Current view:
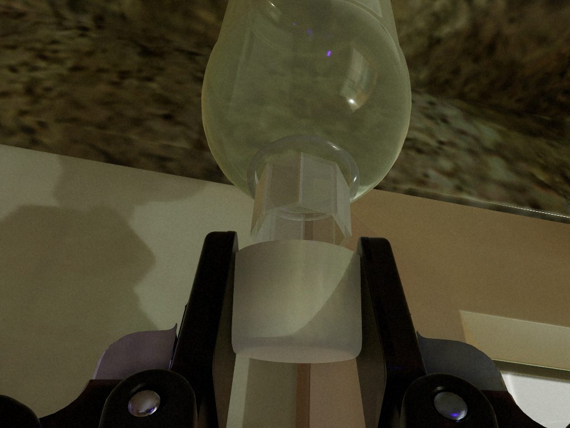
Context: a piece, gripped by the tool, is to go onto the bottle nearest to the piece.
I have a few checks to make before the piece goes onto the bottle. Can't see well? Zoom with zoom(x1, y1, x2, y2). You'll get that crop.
zoom(160, 160, 400, 400)
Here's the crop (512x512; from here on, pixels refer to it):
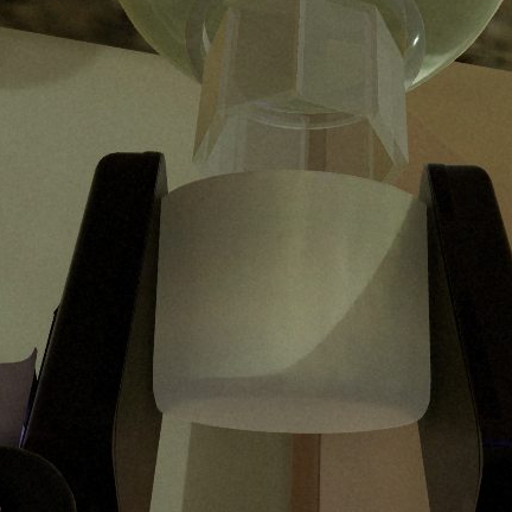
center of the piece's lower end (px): (293, 219)
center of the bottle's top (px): (299, 163)
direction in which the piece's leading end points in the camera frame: [0.04, -0.91, 0.41]
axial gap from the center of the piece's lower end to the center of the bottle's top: 7 mm
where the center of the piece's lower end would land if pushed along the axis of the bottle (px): (296, 162)

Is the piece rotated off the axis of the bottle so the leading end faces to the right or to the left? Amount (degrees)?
left, 0.7 degrees

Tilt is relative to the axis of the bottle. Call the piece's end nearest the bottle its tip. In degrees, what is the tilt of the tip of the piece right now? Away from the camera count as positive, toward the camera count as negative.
-17.9°

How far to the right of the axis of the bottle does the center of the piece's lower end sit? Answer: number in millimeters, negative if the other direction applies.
0

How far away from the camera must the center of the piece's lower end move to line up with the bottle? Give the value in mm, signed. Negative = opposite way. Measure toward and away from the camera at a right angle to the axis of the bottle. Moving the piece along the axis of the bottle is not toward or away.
0
